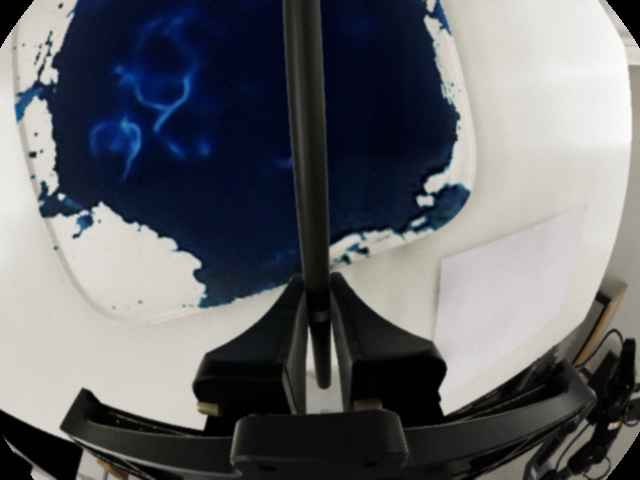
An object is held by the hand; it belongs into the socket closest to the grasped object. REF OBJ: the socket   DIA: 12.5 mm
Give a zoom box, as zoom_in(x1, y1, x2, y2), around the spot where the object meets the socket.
zoom_in(240, 320, 360, 440)
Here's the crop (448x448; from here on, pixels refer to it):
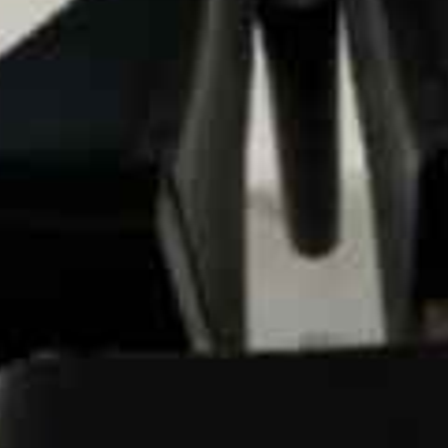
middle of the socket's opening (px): [323, 360]
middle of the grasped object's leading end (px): [315, 249]
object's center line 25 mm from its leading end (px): [307, 148]
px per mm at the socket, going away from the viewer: 4.7
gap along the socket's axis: 33 mm
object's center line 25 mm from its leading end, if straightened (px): [310, 146]
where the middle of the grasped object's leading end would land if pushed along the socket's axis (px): [319, 349]

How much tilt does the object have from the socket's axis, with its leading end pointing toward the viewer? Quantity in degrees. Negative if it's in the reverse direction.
-1

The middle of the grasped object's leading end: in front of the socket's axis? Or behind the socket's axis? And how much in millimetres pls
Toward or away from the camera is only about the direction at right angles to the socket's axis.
behind, 3 mm
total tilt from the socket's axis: 1°
